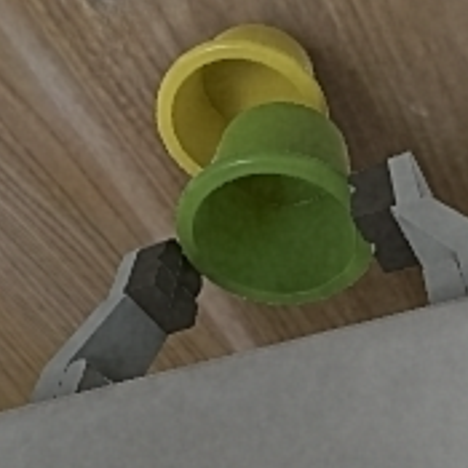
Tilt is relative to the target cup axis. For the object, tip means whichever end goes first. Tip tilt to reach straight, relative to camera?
3° away from the camera.

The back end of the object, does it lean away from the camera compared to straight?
Yes

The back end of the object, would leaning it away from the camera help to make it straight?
No

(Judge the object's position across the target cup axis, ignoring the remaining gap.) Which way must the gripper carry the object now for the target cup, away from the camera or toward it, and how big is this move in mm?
Toward the camera, 4.1 mm.

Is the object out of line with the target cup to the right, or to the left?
right

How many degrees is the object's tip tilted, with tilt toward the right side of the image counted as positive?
-3°

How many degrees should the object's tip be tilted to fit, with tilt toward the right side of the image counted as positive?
3°

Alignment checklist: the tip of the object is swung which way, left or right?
left
